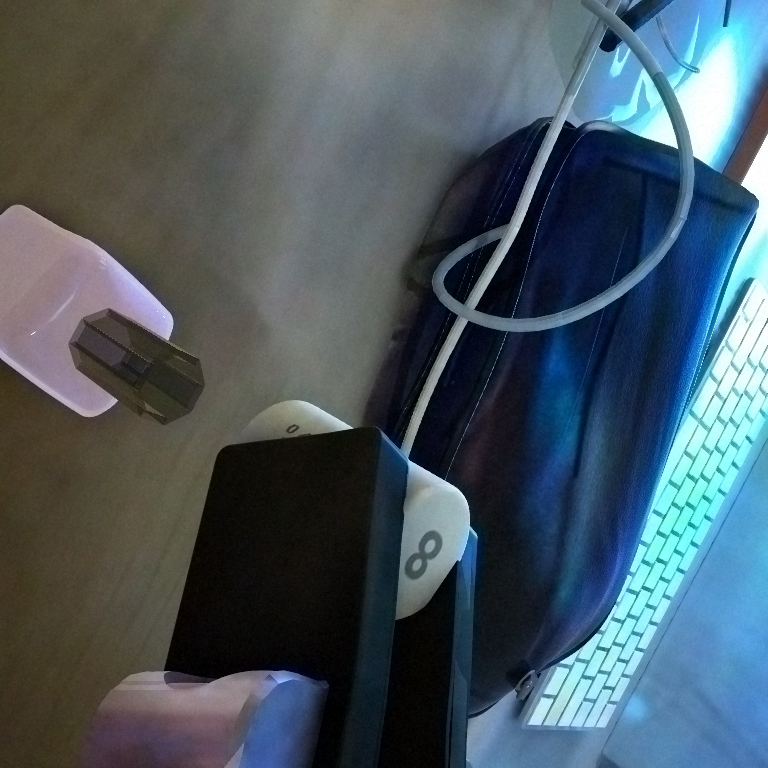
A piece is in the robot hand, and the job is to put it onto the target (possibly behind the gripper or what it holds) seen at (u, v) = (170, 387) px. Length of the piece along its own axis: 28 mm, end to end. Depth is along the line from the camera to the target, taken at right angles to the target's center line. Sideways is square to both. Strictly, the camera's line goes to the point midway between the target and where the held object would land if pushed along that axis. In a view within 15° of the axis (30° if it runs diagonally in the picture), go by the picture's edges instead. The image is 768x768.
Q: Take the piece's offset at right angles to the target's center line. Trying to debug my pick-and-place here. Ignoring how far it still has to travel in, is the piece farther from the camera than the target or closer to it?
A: Closer
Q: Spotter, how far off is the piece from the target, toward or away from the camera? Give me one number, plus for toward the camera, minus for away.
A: +3.3 mm
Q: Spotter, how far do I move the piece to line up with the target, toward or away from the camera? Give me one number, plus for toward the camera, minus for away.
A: -3.3 mm
